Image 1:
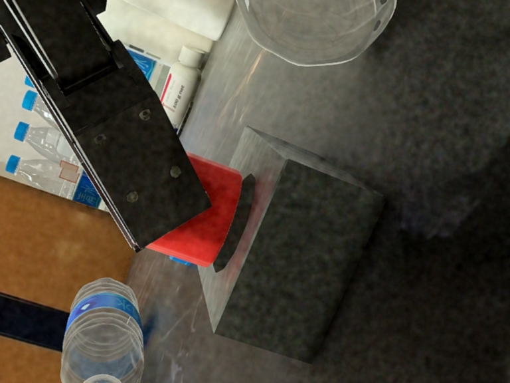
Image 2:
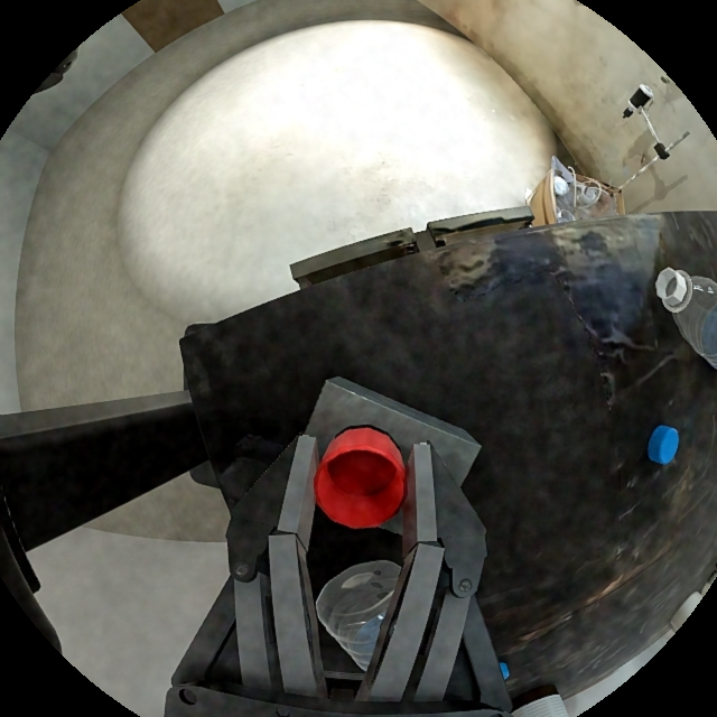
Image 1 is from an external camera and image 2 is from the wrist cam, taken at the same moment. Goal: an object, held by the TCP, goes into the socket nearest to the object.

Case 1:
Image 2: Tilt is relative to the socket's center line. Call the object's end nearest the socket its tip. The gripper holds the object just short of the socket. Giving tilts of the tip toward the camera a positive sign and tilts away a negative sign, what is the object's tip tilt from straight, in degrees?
-2°
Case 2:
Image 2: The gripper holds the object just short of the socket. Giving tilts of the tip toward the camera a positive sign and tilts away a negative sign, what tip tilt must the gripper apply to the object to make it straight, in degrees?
+2°
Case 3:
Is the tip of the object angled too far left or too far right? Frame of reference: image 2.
Too far left
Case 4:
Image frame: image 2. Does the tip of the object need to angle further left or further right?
Further right
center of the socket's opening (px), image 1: (233, 222)
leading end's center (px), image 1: (225, 219)
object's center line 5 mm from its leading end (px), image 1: (212, 215)
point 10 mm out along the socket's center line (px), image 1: (207, 213)
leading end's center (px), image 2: (362, 464)
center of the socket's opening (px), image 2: (363, 461)
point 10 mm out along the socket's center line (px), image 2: (361, 469)
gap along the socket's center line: 3.1 mm
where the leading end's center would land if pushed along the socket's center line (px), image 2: (363, 461)
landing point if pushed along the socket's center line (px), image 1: (233, 222)
